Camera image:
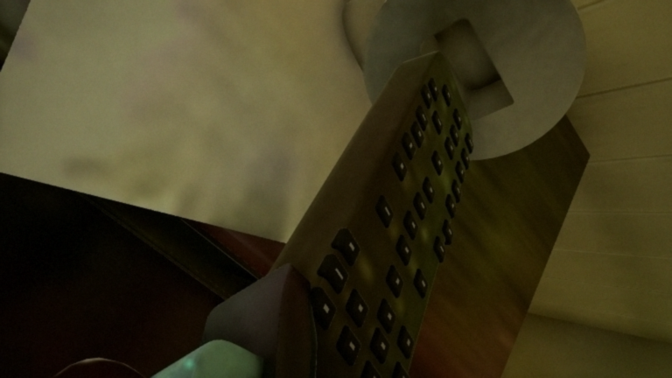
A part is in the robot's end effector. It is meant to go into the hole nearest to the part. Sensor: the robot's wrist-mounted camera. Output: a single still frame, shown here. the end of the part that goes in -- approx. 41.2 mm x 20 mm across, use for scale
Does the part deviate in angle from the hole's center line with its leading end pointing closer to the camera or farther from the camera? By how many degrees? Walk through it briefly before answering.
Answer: Leading end at [438, 97]
50 mm back along its center line: [405, 173]
If it were straight, that would be at [420, 172]
The difference has a component of 4.6 px farther from the camera
At about 2.48 px/mm, that's 4.6 / 2.48 = 1.9 mm
Its back end leans asin(1.9 / 50) = 2° that way, so its leading end points closer to the camera
So: 2° closer

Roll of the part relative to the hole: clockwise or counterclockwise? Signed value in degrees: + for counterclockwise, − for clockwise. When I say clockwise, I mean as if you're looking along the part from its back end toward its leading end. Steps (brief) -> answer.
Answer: Across its leading end, its midline runs from [418, 102] to [459, 91]
Matched to the hole, that would run from [419, 105] to [458, 87]
So it's rolled about 9° clockwise
So: -9

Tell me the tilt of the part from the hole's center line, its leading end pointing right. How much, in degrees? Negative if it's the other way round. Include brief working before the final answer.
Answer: Leading end at [438, 97]
50 mm back along its center line: [405, 173]
If it were straight, that would be at [420, 172]
The difference has a component of 14.2 px left
At about 3.18 px/mm, that's 14.2 / 3.18 = 4.5 mm
Its back end leans asin(4.5 / 50) = 5° that way, so its leading end points right
So: 5

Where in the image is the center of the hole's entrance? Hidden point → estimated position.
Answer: [465, 74]

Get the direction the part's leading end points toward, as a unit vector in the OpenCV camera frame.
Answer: [0.37, -0.63, 0.68]

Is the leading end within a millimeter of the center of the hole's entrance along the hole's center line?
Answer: No

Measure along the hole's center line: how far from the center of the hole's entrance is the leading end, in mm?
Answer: 23.3 mm

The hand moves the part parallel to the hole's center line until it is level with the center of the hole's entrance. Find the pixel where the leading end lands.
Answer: [444, 71]
